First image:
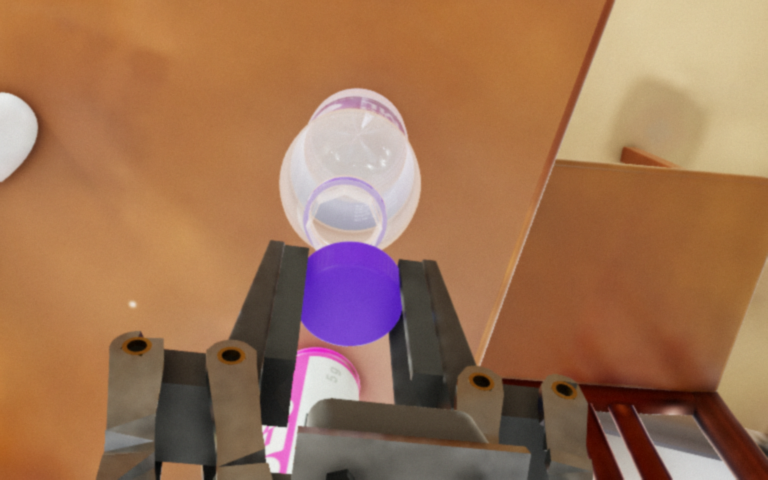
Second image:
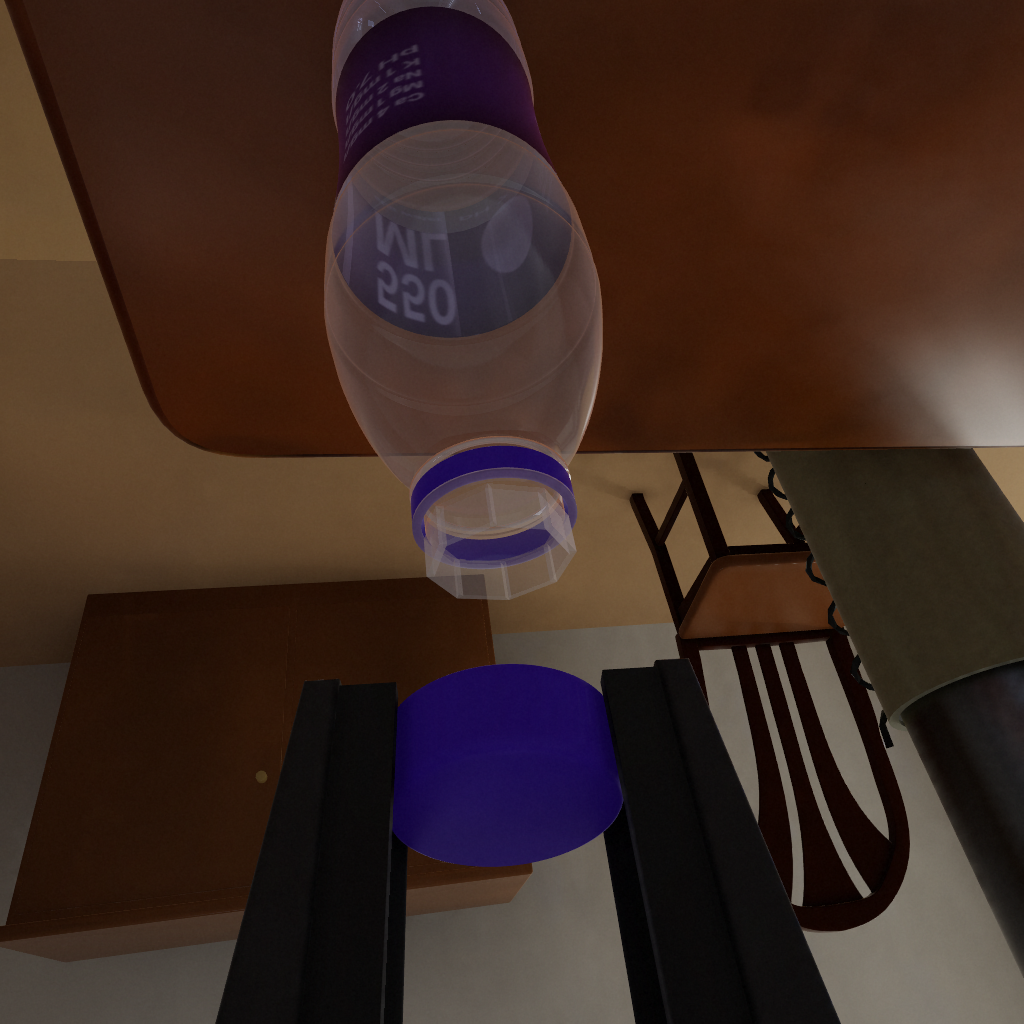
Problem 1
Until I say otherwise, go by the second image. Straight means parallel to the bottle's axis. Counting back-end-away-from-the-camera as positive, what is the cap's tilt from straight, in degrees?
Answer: -15 degrees
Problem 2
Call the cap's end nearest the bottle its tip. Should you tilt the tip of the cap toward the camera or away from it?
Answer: toward
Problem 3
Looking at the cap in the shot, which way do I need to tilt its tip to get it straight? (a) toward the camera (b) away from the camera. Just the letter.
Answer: a
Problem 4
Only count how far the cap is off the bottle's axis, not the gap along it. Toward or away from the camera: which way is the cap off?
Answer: Toward the camera
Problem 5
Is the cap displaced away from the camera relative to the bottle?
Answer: No
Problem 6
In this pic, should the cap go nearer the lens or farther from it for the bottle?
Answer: Farther
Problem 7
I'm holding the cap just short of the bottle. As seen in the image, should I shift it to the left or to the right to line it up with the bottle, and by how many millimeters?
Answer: To the right, 3.8 mm
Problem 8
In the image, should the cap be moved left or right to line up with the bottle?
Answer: Right
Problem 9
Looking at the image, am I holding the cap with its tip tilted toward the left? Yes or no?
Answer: No
